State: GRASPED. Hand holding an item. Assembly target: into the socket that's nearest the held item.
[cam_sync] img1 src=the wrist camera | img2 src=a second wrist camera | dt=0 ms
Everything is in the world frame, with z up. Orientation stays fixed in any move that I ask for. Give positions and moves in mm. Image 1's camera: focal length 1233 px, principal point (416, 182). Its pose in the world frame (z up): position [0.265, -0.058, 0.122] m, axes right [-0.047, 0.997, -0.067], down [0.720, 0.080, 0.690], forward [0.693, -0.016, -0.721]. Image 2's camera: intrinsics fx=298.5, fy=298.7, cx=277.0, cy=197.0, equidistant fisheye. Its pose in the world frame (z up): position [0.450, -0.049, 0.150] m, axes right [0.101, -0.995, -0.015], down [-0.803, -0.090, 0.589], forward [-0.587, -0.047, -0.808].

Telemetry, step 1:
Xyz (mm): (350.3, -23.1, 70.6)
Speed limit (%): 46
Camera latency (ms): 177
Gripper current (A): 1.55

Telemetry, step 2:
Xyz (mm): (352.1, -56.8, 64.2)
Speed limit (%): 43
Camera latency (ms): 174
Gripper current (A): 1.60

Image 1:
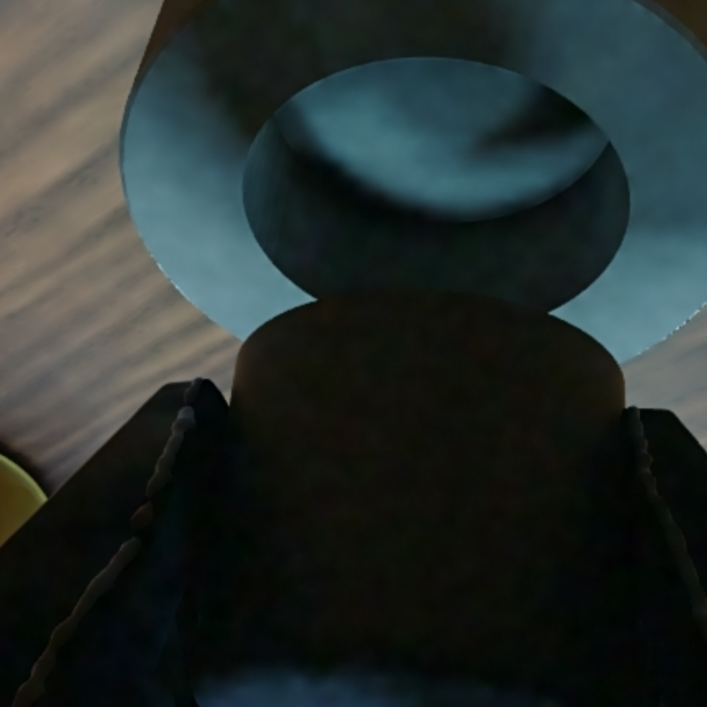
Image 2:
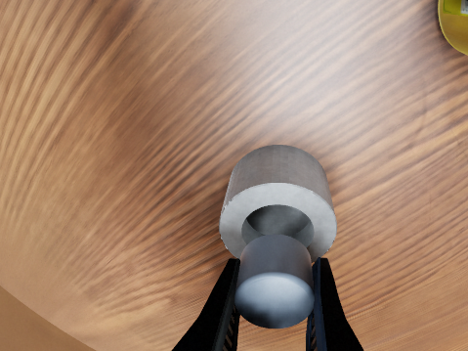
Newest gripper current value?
1.60 A

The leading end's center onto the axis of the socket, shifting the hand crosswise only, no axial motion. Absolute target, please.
(351.9, -57.5, 64.2)

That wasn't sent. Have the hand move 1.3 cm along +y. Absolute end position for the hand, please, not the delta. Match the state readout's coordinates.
(352.1, -43.8, 64.2)
